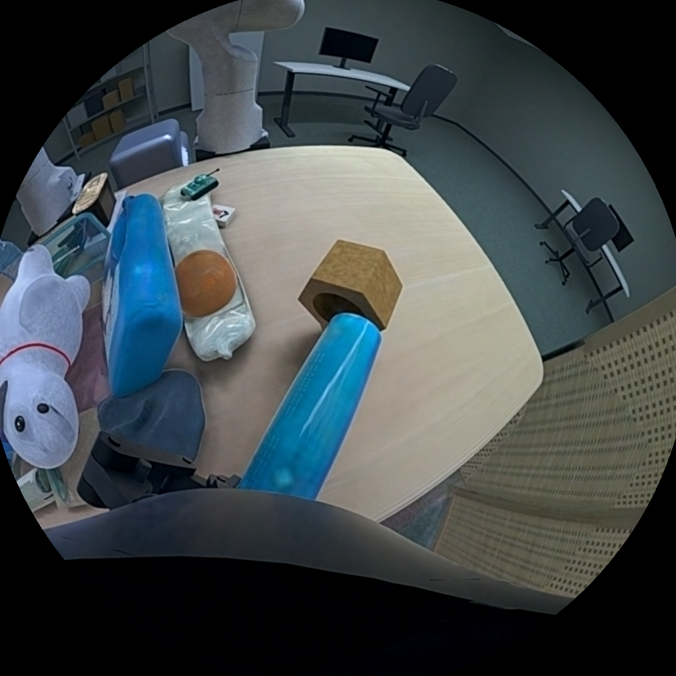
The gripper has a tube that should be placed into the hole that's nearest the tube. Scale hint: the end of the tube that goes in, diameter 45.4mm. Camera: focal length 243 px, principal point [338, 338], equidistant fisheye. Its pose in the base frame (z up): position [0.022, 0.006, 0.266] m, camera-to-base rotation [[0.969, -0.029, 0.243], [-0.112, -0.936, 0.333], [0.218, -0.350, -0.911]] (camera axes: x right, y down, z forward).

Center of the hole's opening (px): [339, 313]
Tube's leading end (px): [356, 331]
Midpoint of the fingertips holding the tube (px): [266, 508]
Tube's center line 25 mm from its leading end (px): [343, 357]
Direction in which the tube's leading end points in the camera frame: [0.40, -0.76, 0.52]
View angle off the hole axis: 60 degrees
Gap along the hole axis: 9.4 mm
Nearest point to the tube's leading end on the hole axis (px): [334, 322]
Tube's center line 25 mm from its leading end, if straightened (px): [343, 358]
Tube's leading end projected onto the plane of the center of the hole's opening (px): [360, 322]
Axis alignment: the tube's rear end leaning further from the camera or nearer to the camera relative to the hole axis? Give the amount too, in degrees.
7 degrees nearer
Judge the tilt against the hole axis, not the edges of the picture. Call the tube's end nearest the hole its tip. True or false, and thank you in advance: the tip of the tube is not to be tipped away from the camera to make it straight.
True
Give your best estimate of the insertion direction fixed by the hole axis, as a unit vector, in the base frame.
[0.53, 0.85, 0.00]
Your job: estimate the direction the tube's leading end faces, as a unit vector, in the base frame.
[0.53, 0.84, -0.12]
